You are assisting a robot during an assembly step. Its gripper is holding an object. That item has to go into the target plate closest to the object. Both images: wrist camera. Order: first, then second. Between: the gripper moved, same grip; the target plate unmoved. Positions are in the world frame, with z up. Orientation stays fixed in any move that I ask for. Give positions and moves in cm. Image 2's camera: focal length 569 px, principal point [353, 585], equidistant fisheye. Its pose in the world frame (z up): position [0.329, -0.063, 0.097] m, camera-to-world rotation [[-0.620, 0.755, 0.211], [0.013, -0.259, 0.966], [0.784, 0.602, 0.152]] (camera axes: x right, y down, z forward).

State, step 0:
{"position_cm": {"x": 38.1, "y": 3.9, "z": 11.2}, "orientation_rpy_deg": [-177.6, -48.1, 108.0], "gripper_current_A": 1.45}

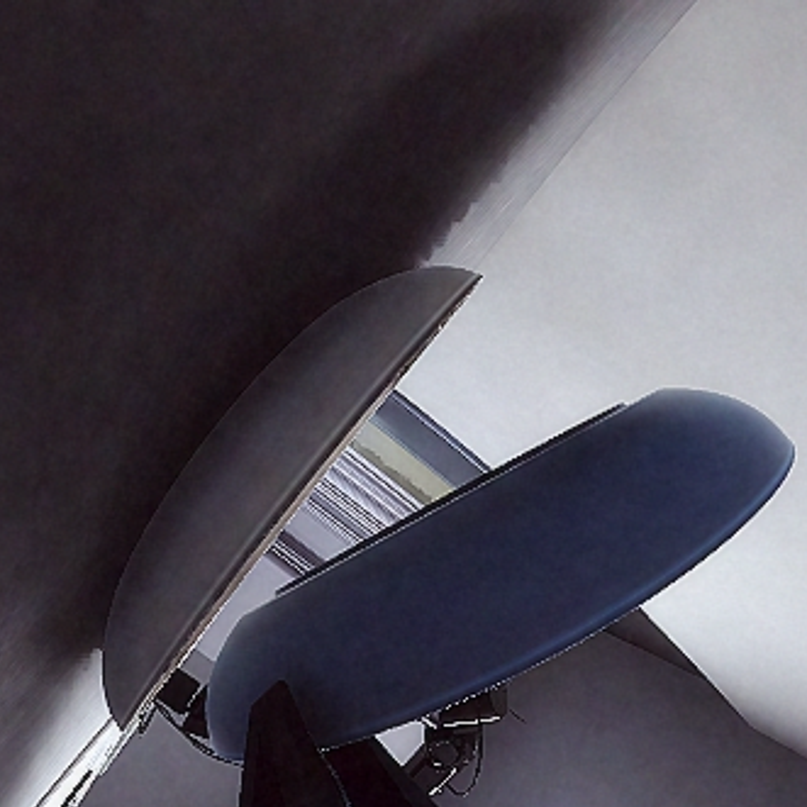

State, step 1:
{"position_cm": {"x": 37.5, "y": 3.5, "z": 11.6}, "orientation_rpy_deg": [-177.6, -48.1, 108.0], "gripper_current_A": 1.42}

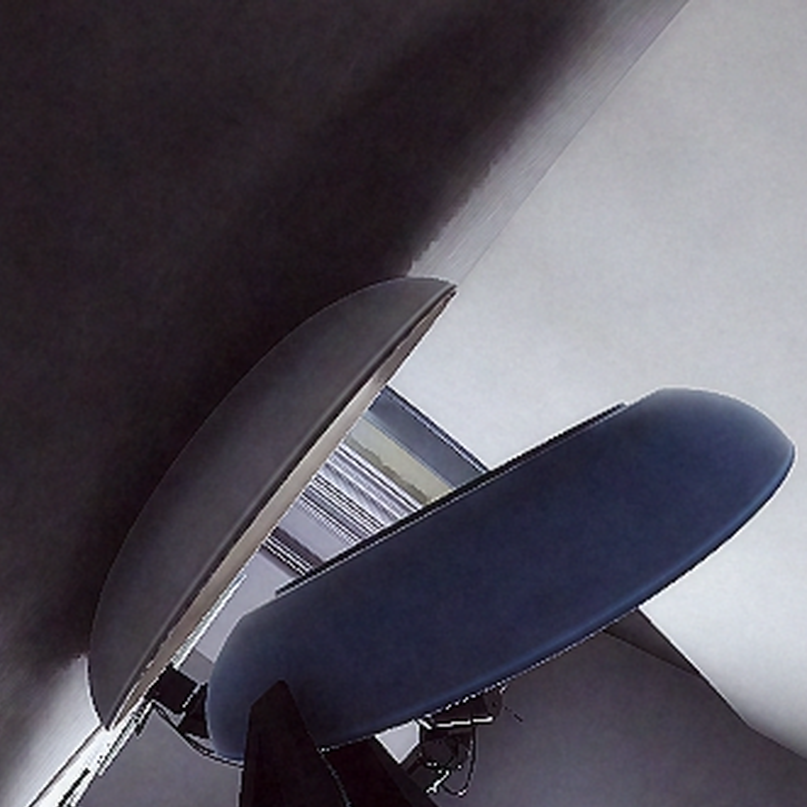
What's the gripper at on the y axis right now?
3.5
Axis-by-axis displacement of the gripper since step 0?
{"x": -0.6, "y": -0.4, "z": 0.4}
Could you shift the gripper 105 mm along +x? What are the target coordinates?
{"x": 48.0, "y": 3.5, "z": 11.6}
